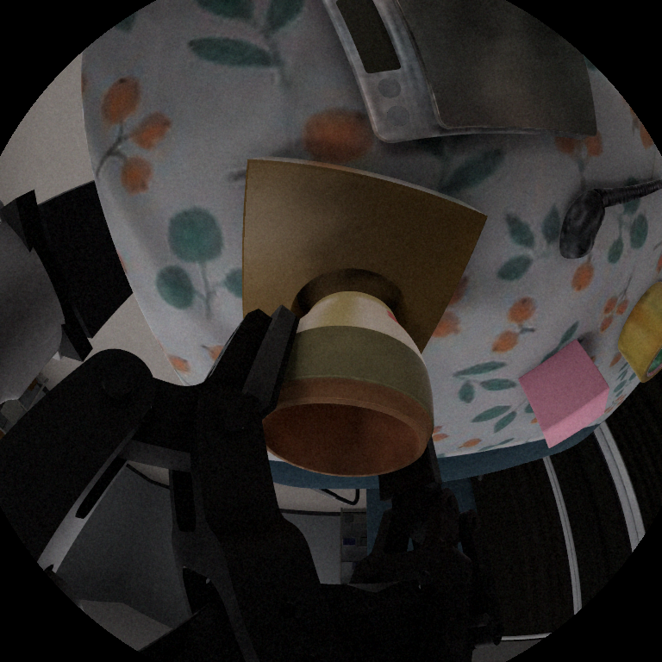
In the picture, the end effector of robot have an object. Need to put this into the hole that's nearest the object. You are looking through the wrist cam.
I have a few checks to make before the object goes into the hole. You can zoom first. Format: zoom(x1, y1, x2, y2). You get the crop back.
zoom(220, 260, 490, 530)
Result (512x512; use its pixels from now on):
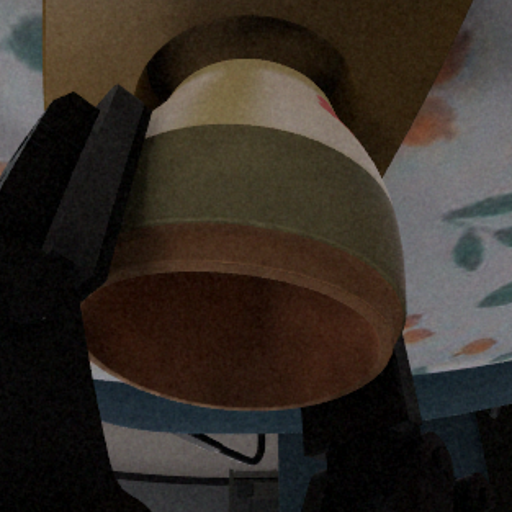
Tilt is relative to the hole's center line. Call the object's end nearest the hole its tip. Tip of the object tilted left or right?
Right
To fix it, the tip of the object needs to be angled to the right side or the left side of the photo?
It needs to be angled to the left side.
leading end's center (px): (249, 132)
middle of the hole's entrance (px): (246, 118)
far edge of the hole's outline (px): (250, 196)
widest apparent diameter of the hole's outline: 226 px
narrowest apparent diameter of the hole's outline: 180 px
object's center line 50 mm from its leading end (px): (229, 326)
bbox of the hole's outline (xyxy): [133, 15, 359, 195]
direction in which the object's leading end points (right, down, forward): [0.12, -0.62, 0.77]
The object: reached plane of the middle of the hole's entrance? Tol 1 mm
no
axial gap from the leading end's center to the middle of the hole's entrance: 7.0 mm
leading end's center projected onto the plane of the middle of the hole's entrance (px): (248, 114)
